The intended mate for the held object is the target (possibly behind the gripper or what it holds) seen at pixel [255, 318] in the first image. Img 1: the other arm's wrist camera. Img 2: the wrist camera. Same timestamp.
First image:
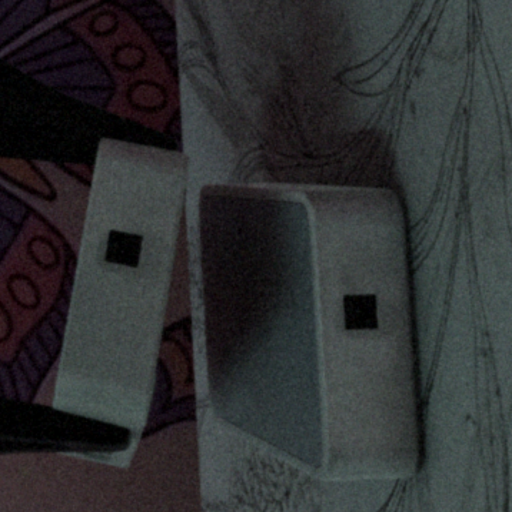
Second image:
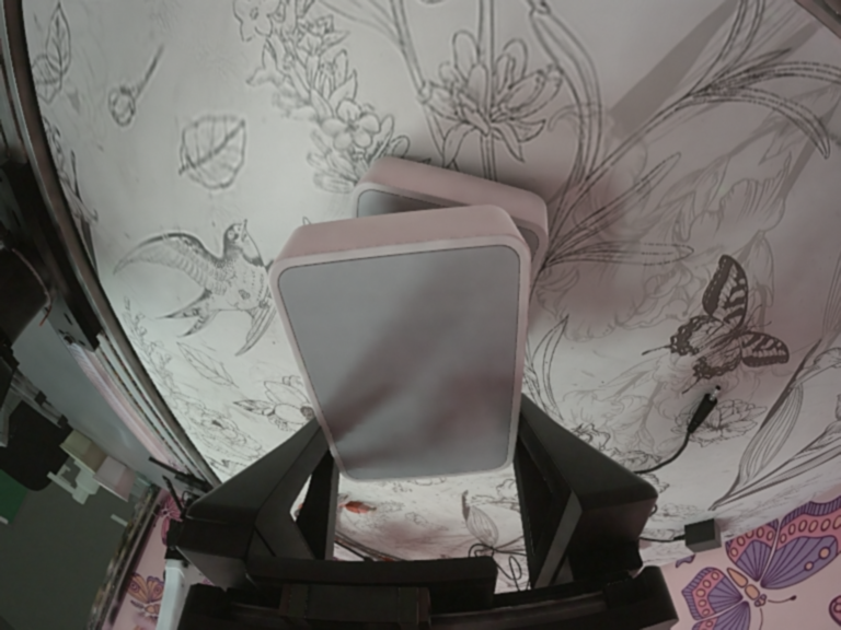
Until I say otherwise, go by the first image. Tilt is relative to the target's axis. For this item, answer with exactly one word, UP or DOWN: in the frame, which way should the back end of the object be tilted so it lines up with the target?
DOWN

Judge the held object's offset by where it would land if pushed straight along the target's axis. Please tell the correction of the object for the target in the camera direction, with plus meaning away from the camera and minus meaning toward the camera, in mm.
-4 mm

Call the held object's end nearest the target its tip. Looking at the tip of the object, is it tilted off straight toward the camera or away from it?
Toward
